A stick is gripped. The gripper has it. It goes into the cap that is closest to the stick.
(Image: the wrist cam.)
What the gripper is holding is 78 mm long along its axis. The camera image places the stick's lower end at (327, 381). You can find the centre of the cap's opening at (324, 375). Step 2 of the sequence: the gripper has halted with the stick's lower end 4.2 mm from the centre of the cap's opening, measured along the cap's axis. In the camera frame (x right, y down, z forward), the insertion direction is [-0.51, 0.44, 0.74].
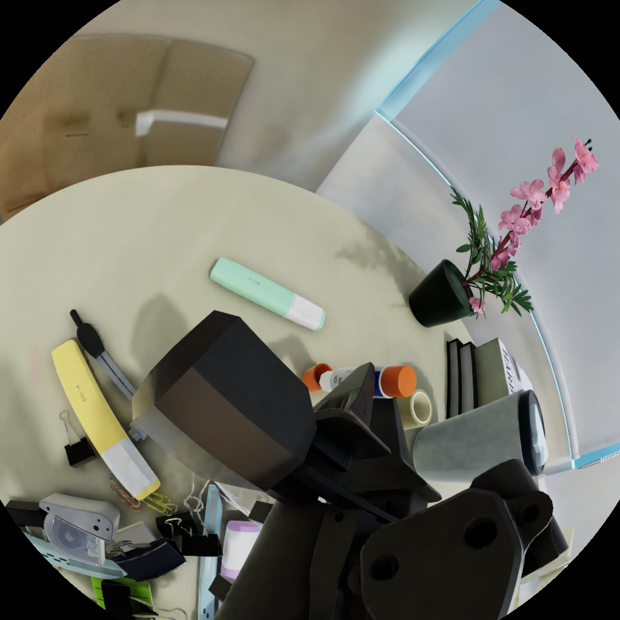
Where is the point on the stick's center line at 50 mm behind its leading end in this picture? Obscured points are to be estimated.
(373, 381)
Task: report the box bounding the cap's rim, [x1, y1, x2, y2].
[314, 365, 333, 386]
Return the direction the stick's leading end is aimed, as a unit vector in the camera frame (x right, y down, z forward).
[-0.52, 0.22, 0.83]
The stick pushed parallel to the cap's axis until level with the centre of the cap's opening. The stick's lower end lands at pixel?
(325, 382)
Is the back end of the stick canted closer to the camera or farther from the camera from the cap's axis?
Closer
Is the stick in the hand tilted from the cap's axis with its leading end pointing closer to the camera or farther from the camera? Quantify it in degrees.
Farther, 4.3°
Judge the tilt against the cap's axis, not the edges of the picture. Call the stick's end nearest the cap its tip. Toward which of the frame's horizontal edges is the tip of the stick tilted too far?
Toward the top edge
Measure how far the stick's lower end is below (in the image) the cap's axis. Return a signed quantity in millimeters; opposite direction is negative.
5.5
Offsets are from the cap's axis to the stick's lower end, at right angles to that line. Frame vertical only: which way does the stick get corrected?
Toward the top
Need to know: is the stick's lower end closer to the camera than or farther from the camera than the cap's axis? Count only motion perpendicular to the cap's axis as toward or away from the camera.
Closer
